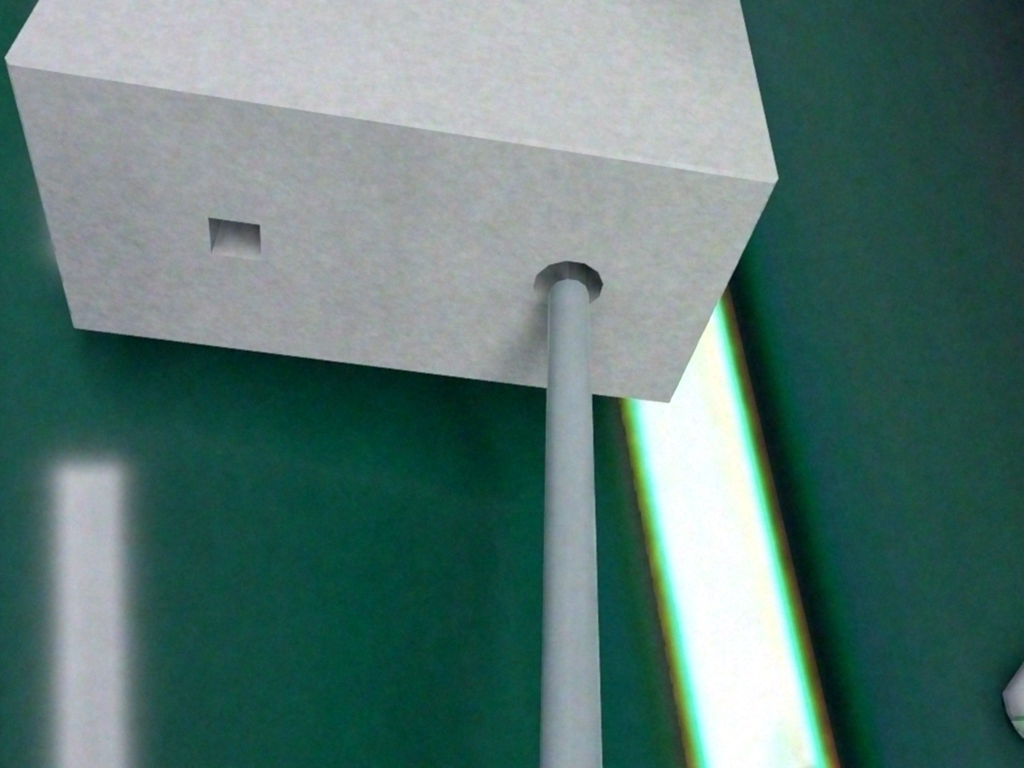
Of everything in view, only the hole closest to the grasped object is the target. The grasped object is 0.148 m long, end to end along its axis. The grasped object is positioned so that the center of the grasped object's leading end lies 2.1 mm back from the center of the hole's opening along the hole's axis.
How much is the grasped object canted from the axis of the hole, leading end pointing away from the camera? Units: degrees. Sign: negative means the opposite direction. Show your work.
If it were straight, the grasped object would be seen about 46° from end-on
It's seen about 38° from end-on
Its tail end leans 46 - 38 = 8° towards the camera, so its leading end points away from the camera
Answer: +8
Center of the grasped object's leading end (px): (568, 295)
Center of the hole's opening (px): (568, 285)
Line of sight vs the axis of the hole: 46°
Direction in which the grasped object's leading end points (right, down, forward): [0.04, -0.69, 0.73]
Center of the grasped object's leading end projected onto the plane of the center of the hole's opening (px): (568, 286)
